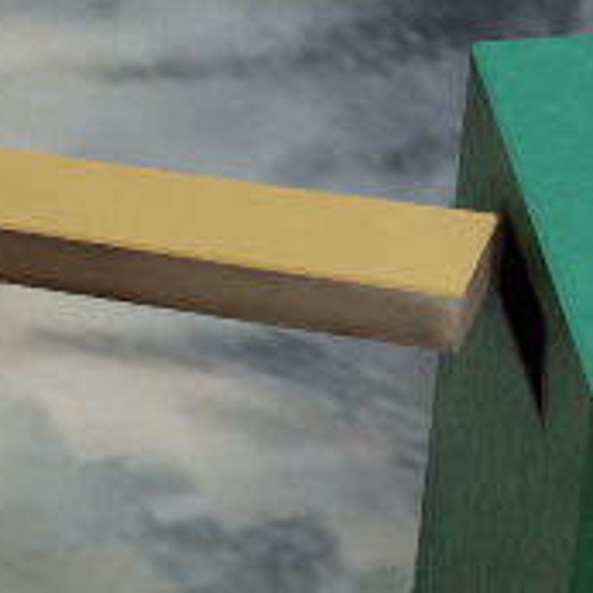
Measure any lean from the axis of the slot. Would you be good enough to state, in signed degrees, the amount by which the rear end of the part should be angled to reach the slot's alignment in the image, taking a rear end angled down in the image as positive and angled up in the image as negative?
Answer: +11°
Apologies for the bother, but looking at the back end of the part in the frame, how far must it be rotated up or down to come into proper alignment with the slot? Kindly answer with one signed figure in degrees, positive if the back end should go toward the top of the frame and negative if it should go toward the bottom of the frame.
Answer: -11°
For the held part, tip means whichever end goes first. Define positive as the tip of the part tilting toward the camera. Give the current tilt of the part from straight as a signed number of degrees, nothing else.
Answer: 27
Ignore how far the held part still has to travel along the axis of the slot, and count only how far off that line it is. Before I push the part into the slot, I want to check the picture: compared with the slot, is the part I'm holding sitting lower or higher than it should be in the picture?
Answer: higher
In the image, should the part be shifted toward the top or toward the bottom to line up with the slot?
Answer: Toward the bottom
